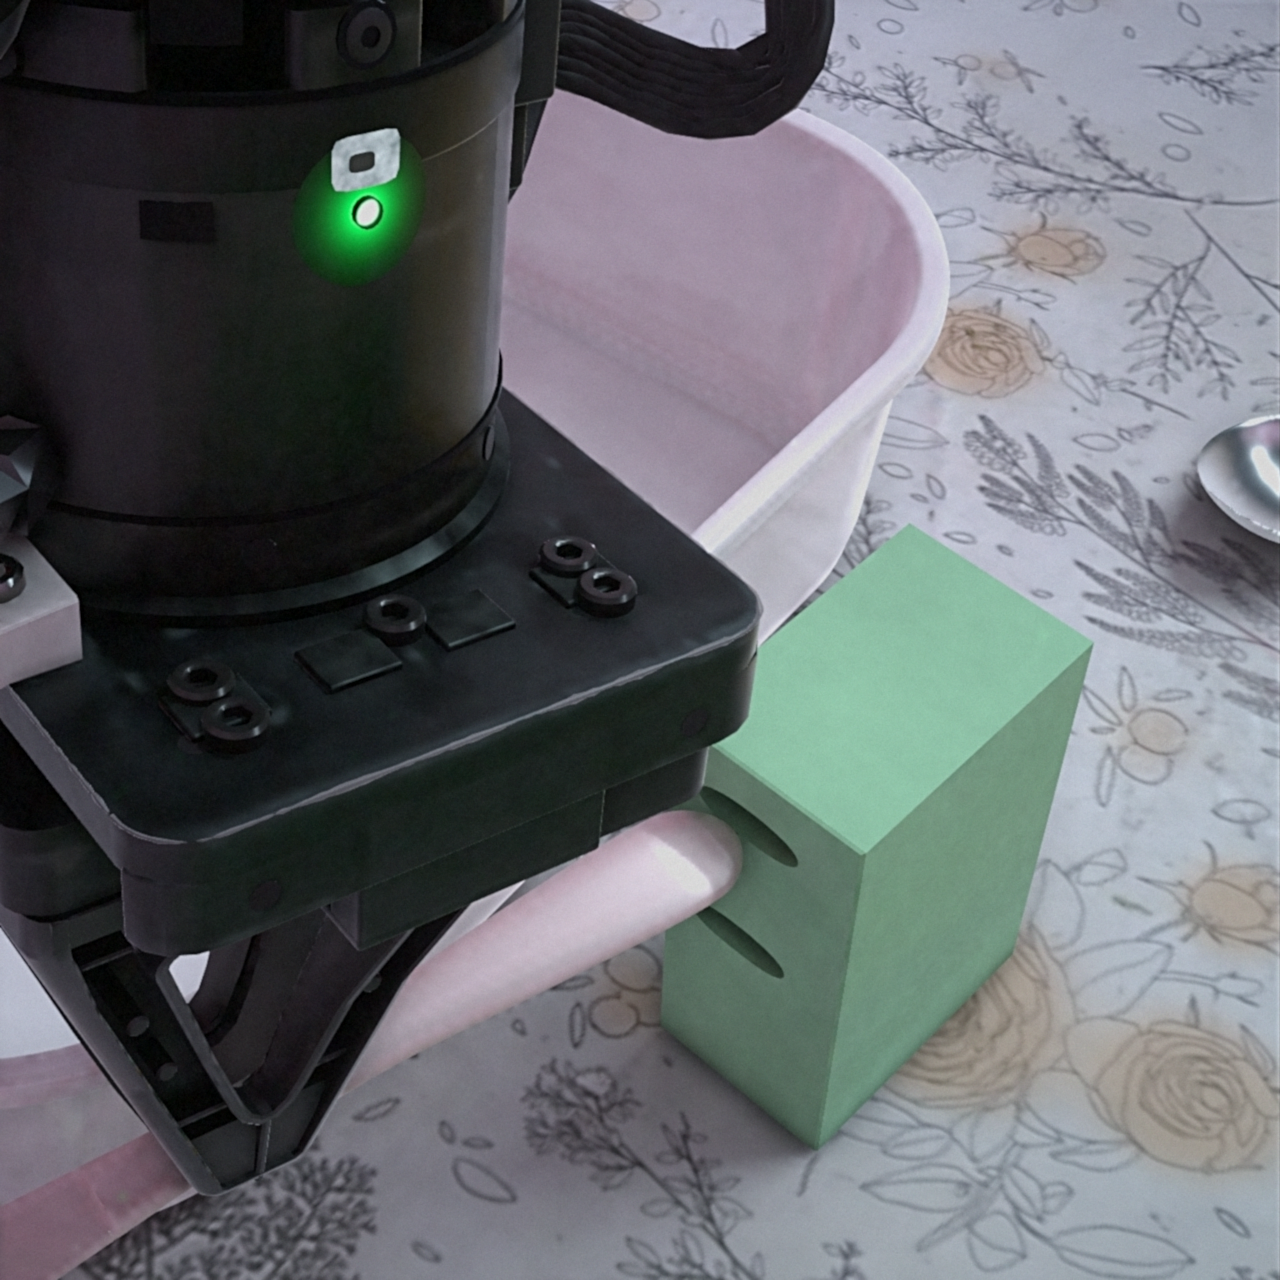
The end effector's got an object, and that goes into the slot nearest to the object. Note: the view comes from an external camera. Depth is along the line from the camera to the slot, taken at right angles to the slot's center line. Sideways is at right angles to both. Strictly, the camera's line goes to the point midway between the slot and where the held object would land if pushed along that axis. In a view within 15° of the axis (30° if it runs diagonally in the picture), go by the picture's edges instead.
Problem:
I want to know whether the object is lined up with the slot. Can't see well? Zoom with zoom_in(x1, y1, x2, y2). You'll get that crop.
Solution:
zoom_in(410, 660, 920, 1170)
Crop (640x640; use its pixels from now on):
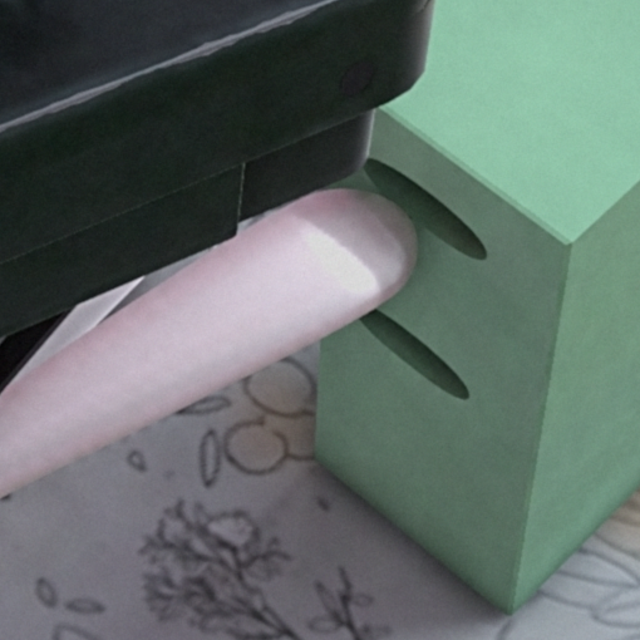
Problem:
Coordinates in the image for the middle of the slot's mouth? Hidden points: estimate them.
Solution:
[424, 208]
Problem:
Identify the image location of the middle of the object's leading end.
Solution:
[404, 213]
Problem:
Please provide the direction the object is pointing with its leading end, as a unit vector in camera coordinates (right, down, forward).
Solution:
[0.81, -0.43, 0.40]
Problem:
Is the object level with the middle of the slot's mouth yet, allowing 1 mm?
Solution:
Yes
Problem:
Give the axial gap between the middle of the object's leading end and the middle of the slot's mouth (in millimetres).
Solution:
0.4
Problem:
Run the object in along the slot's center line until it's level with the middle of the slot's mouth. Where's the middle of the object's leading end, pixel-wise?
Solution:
[407, 211]
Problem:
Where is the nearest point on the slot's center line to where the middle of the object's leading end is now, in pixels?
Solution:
[421, 210]
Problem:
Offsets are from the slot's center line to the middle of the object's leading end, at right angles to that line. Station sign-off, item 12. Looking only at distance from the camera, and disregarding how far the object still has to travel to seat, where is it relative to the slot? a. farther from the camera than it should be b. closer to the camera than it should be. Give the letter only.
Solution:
a
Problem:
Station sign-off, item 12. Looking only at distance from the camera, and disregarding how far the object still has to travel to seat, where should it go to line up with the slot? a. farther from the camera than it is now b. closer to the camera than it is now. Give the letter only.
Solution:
b
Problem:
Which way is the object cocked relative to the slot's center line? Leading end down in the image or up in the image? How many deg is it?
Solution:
10° down
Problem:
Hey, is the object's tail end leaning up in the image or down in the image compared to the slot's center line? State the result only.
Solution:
Up
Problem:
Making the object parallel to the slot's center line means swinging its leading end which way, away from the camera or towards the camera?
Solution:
Away
